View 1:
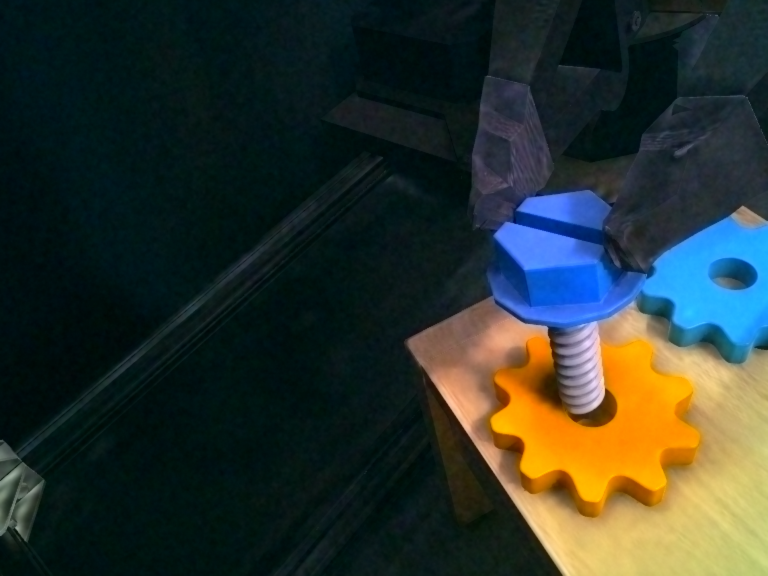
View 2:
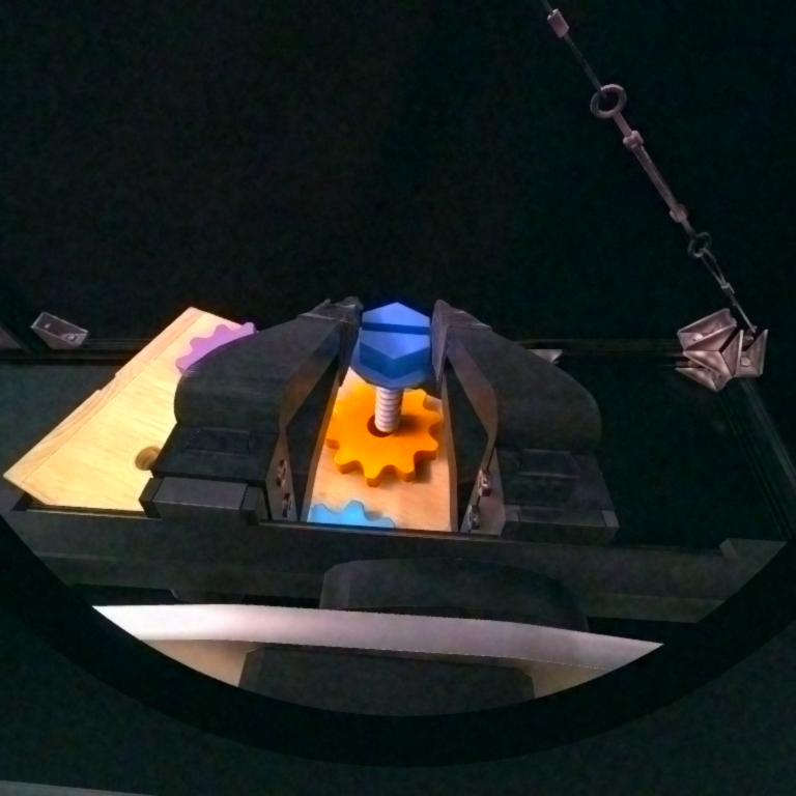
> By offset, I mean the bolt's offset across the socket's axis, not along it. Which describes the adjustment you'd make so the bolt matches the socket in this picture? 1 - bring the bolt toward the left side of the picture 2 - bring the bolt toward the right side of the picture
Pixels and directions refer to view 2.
1
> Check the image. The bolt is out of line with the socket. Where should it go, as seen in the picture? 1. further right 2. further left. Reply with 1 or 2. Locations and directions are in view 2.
2
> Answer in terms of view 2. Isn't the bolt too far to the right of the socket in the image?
Yes
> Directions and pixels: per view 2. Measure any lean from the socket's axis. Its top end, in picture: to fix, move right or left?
left
